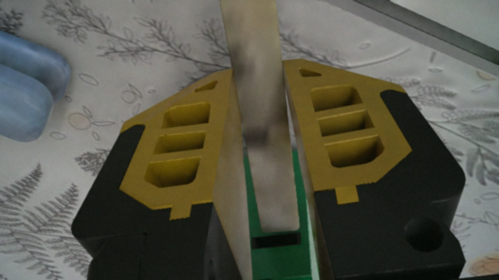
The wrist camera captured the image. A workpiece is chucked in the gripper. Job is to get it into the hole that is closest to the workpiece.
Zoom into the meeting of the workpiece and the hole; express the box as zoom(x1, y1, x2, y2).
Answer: zoom(230, 120, 390, 280)
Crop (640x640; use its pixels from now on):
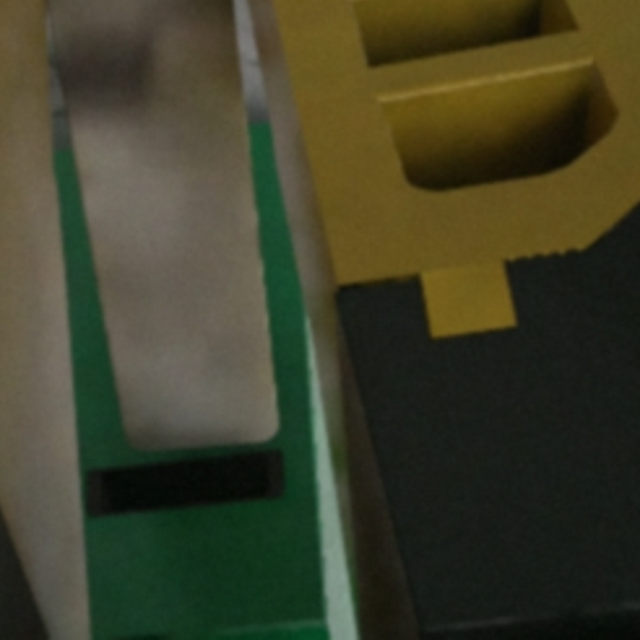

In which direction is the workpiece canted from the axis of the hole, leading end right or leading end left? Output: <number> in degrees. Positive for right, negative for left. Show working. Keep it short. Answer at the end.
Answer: Leading end at (202, 435)
30 mm back along its center line: (170, 207)
If it were straight, that would be at (141, 208)
The difference has a component of 28.0 px right
At about 12.25 px/mm, that's 28.0 / 12.25 = 2.3 mm
Its back end leans asin(2.3 / 30) = 4° that way, so its leading end points left
Answer: -4

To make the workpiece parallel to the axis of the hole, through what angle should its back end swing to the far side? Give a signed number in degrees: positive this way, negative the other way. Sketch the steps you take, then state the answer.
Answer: If it were straight, the workpiece would be seen about 39° from end-on
It's seen about 38° from end-on
Its back end leans 39 - 38 = 1° to the near side, so its leading end points to the far side
Answer: 1

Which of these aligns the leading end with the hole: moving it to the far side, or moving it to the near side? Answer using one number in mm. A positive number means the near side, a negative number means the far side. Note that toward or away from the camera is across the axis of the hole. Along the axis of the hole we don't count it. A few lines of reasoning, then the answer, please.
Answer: Leading end at (202, 435), hole at (184, 483)
Gap along the axis ≈ 3.6 mm
Pushed straight in, it lands at (209, 460)
Its miss has a component of 16.1 px to the far side
Scale that way ≈ 8.65 px/mm
Offset = 16.1 / 8.65 = 1.9 mm
Answer: 1.9

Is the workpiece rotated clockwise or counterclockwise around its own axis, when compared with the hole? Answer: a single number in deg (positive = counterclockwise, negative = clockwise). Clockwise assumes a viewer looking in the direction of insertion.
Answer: 2
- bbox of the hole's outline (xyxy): [100, 453, 269, 513]
